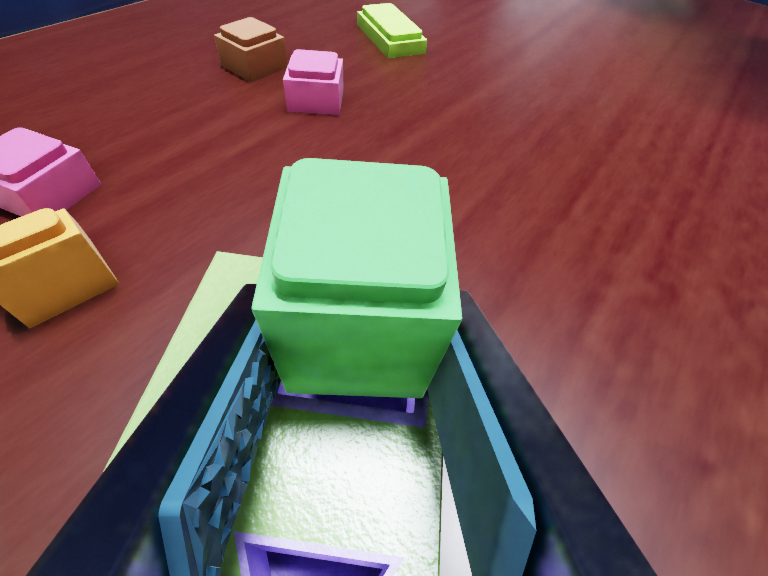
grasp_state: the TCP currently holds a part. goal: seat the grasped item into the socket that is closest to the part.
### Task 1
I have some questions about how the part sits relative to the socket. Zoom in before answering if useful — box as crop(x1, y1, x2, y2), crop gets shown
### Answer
crop(170, 160, 510, 500)
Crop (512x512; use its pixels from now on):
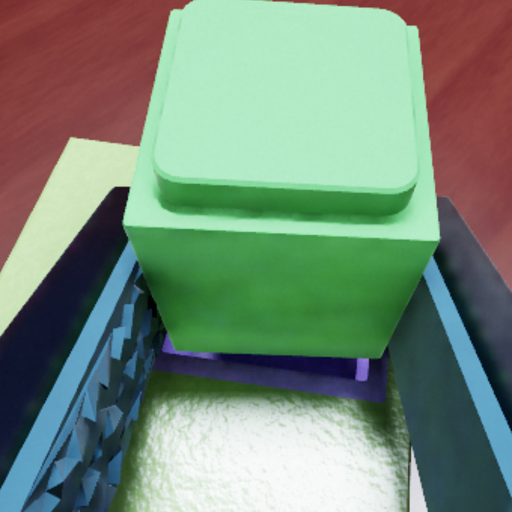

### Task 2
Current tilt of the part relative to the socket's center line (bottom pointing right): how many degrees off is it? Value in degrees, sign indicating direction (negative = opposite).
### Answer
-0.6

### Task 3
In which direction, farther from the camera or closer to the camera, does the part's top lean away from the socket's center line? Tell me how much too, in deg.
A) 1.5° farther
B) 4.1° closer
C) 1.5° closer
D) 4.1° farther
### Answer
B

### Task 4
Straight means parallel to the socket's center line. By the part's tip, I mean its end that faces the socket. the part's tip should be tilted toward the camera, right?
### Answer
yes

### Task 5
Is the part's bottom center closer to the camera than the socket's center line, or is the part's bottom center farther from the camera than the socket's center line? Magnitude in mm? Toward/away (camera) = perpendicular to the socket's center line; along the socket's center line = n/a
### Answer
0.6 mm farther

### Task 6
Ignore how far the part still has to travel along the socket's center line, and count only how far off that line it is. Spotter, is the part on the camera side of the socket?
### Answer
No

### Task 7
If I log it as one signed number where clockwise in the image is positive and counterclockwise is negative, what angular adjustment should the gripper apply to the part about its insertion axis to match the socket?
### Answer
6.5°

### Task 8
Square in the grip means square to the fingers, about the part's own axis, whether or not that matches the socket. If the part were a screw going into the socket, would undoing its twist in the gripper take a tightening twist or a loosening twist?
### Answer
It would take a loosening twist of 1.5 degrees.

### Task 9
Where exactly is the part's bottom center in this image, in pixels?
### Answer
(283, 261)

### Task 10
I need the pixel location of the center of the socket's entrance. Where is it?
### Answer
(280, 275)

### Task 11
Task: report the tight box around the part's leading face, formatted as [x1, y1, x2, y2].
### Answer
[173, 178, 381, 359]

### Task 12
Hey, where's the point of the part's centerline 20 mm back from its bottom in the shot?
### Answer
(286, 198)

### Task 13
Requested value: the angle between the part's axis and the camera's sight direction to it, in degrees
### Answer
26.2

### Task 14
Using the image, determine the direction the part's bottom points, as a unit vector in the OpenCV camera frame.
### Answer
[-0.07, 0.54, 0.84]

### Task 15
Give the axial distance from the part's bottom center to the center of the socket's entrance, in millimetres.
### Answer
3.6

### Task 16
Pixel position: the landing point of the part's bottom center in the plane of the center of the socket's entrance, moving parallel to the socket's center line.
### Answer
(283, 272)

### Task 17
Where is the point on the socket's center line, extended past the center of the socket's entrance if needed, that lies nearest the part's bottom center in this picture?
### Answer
(281, 265)
